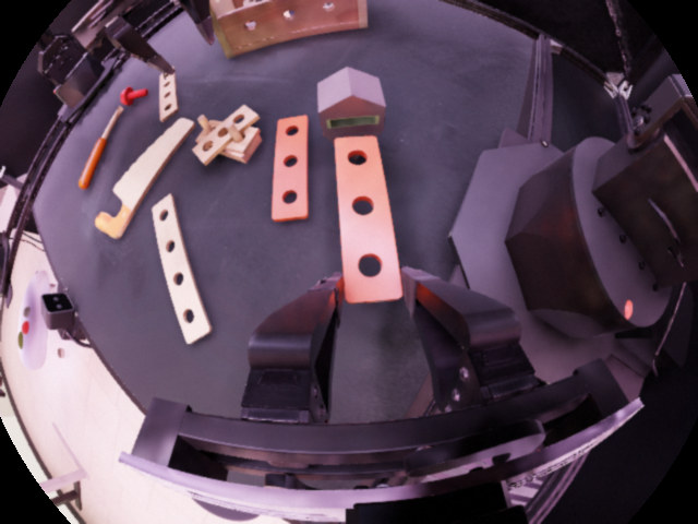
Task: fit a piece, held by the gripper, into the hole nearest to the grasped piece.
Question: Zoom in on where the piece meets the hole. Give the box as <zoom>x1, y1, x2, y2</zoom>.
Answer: <zoom>240, 110, 440, 310</zoom>
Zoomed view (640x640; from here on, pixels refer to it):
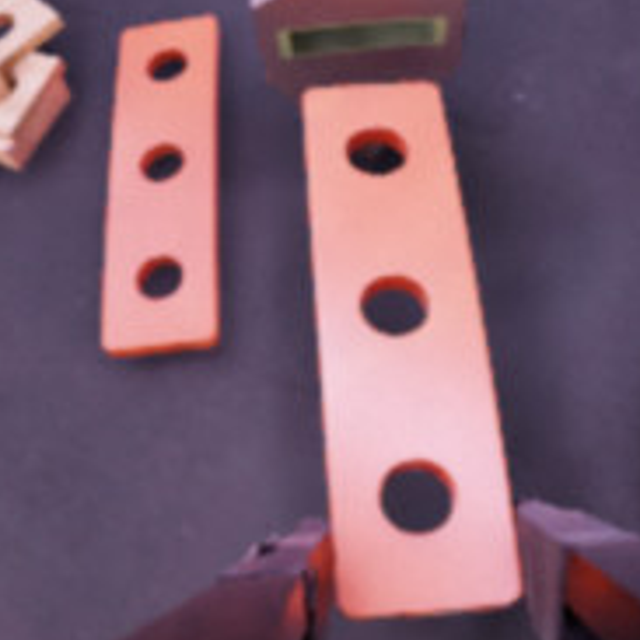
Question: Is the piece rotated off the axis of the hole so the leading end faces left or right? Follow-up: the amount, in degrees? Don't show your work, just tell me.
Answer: 0 degrees
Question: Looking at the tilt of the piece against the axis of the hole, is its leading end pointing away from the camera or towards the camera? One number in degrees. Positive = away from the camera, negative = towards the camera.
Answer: 4
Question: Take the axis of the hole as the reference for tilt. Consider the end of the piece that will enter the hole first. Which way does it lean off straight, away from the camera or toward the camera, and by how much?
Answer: Away from the camera, 4°
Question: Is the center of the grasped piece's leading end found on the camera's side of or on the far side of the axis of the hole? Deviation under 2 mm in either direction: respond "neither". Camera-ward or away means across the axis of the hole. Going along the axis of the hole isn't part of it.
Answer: far side
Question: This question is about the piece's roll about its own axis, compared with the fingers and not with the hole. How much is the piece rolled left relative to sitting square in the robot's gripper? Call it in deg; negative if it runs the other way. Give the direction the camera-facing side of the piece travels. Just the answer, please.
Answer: -1
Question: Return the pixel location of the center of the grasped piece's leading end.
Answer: (369,92)
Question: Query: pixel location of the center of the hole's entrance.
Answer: (362,36)
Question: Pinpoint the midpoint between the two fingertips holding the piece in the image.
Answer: (419,518)
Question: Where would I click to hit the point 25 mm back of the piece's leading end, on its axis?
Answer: (381,182)
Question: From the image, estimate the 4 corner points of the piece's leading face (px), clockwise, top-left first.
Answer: (303,88), (435,80), (433,98), (305,105)
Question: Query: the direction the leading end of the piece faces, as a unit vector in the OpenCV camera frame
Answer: [-0.08, -0.96, 0.27]
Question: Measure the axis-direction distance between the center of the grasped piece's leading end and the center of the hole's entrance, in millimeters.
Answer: 13
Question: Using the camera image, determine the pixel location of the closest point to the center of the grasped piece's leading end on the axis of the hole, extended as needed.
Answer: (368,80)
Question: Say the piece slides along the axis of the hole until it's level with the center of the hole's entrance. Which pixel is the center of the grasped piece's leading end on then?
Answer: (363,48)
